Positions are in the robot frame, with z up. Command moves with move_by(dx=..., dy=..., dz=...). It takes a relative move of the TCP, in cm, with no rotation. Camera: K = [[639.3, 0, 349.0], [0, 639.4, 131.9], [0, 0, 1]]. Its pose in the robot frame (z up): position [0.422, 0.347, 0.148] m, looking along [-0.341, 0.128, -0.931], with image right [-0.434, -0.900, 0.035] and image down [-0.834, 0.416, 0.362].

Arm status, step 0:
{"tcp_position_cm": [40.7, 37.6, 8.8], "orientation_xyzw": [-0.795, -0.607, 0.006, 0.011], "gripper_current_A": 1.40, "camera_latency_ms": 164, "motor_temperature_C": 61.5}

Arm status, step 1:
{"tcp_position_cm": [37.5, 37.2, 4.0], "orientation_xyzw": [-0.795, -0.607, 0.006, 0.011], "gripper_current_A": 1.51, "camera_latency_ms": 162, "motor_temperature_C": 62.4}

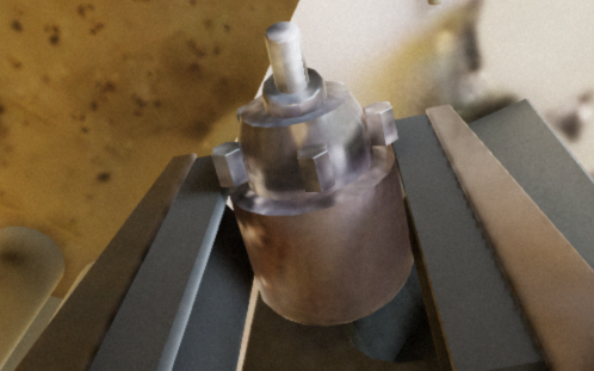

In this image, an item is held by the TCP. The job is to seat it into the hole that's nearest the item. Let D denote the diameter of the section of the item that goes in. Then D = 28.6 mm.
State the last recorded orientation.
[-0.795, -0.607, 0.006, 0.011]
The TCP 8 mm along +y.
move_by(dx=0.0, dy=0.8, dz=0.0)
